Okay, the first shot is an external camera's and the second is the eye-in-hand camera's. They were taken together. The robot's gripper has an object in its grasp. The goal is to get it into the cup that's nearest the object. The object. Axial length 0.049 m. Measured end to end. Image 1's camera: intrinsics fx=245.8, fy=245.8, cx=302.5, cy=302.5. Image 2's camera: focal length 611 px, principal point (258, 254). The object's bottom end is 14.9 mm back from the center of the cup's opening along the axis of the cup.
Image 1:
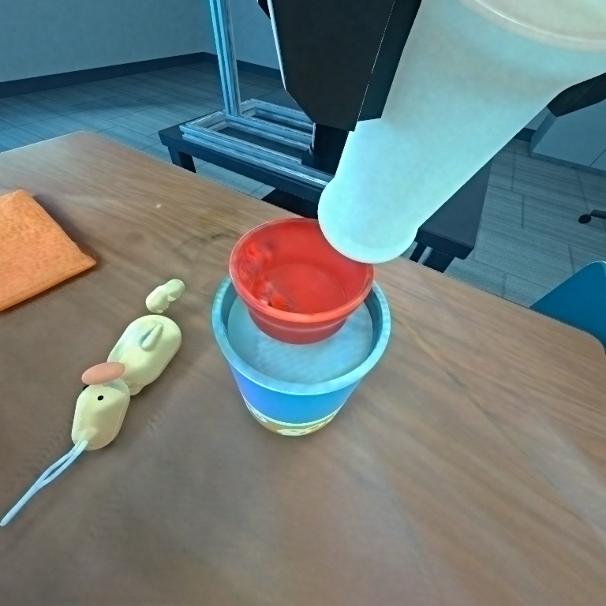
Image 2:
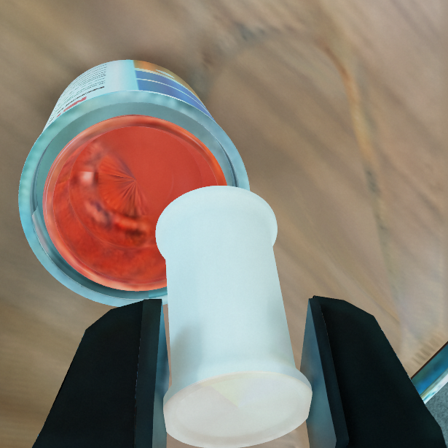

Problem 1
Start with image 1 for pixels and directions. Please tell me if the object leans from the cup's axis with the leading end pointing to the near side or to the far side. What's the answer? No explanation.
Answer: far side

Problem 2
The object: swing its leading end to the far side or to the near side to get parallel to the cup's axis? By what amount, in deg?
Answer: near side, 23°

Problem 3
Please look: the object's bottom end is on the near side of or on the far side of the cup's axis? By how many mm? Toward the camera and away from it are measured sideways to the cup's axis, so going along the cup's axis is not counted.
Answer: far side, 6.5 mm

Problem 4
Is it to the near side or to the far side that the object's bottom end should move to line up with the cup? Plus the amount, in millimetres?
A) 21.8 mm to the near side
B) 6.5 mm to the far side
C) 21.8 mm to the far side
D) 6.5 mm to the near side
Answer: D

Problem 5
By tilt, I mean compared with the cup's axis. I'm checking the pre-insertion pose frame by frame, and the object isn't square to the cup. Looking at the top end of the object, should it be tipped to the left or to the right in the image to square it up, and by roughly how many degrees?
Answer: To the left, about 7°

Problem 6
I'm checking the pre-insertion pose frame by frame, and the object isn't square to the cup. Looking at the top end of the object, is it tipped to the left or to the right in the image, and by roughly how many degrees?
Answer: To the right, about 7°

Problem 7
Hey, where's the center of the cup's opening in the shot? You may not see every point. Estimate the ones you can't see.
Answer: (302, 259)

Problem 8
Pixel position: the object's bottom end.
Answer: (366, 217)

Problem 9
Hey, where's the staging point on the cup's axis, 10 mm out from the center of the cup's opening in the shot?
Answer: (305, 234)

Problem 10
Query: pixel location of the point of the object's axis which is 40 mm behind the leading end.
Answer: (472, 49)

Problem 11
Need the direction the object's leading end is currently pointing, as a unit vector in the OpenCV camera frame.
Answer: [-0.10, 0.23, 0.97]

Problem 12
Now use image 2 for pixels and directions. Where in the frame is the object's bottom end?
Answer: (216, 230)

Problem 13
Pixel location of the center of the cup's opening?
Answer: (139, 209)

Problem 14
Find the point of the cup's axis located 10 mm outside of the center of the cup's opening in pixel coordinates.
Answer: (140, 223)

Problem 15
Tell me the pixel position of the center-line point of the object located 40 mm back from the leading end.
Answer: (233, 372)

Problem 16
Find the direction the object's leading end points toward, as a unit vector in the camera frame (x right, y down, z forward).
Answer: [-0.13, -0.74, 0.67]

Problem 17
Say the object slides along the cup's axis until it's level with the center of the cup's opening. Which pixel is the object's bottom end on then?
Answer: (208, 209)

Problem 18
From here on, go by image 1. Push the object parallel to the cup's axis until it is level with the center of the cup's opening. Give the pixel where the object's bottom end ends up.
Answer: (354, 255)

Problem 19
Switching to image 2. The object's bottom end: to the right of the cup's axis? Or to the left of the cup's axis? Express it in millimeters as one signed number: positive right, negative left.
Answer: 17.5

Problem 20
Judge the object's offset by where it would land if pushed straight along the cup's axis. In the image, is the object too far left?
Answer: No
